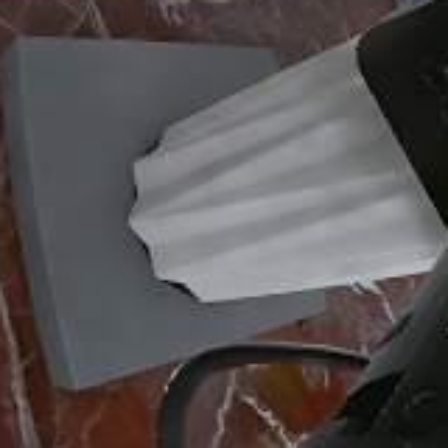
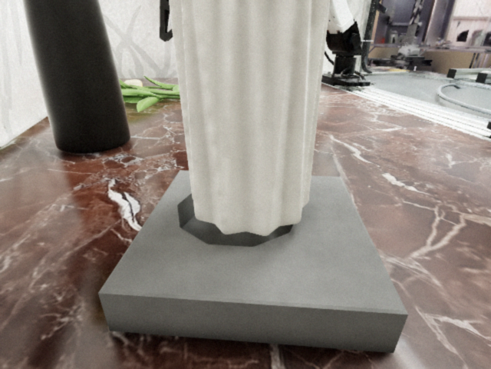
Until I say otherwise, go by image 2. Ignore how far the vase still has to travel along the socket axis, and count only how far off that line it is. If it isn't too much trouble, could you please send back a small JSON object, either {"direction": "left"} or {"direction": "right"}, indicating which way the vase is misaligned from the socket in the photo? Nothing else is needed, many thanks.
{"direction": "right"}
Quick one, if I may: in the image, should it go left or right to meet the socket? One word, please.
left
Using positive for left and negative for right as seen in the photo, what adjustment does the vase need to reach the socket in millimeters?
+8.6 mm
